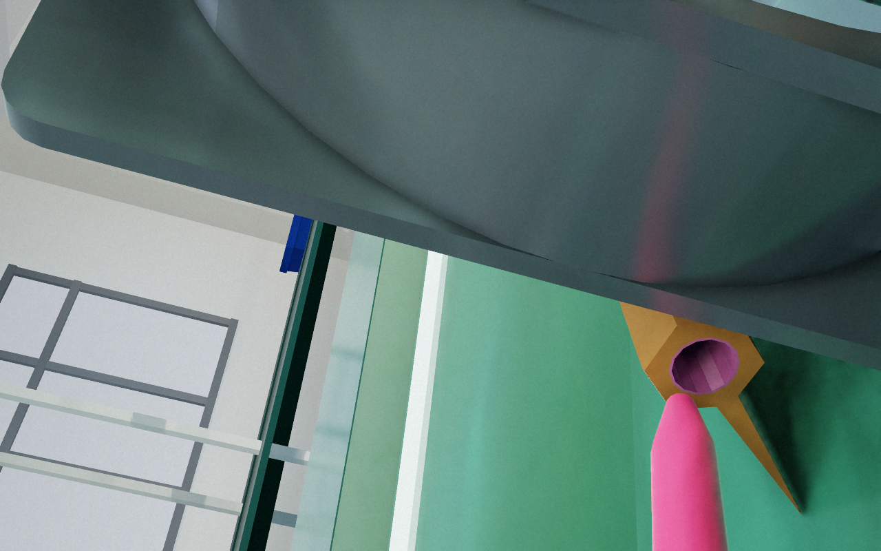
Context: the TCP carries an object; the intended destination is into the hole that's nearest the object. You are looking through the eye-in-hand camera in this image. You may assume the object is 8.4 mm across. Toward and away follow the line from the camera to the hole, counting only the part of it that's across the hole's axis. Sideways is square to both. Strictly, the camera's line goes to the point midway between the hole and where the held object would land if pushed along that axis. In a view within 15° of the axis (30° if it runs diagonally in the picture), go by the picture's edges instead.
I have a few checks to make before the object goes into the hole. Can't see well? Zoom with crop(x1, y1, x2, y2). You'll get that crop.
crop(560, 261, 850, 551)
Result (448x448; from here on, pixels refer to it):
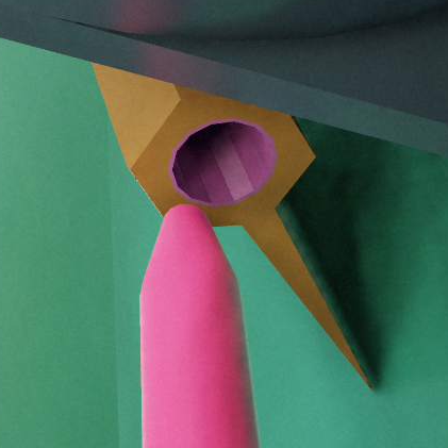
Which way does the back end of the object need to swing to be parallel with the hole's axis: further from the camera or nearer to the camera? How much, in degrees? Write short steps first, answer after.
Leading end at x=185, y=222
20 mm back along its center line: x=195, y=360
If it were straight, that would be at x=245, y=379
The difference has a component of 30.0 px nearer to the camera
At about 9.24 px/mm, that's 30.0 / 9.24 = 3.2 mm
Its back end leans asin(3.2 / 20) = 9° that way, so its leading end points further from the camera
Answer: 9 deg further
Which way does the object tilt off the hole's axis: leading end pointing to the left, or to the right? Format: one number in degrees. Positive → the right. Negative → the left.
9
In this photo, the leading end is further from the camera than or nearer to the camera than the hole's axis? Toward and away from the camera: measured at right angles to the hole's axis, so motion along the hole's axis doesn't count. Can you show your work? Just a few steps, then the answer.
Leading end at x=185, y=222, hole at x=222, y=163
Gap along the axis ≈ 5.3 mm
Pushed straight in, it lands at x=172, y=187
Its miss has a component of 5.7 px further from the camera
Scale that way ≈ 8.42 px/mm
Offset = 5.7 / 8.42 = 0.7 mm
Answer: further
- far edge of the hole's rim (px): x=237, y=199
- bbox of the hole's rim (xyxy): [172, 122, 272, 202]
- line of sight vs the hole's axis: 39 deg
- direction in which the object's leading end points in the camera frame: [0.19, -0.42, 0.89]
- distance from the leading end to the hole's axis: 5.2 mm
